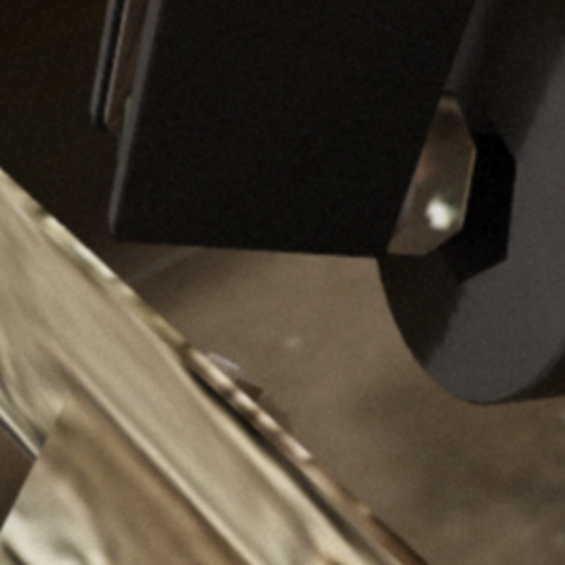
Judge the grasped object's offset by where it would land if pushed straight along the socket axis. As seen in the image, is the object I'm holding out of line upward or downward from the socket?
upward
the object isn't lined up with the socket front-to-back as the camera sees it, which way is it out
back, away from the camera
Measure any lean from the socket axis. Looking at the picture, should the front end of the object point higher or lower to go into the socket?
higher
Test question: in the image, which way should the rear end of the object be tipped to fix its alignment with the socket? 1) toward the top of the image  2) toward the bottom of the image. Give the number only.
2
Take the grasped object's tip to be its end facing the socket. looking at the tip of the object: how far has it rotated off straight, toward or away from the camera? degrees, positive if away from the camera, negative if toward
-7°
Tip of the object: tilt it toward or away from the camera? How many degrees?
Away, 7°
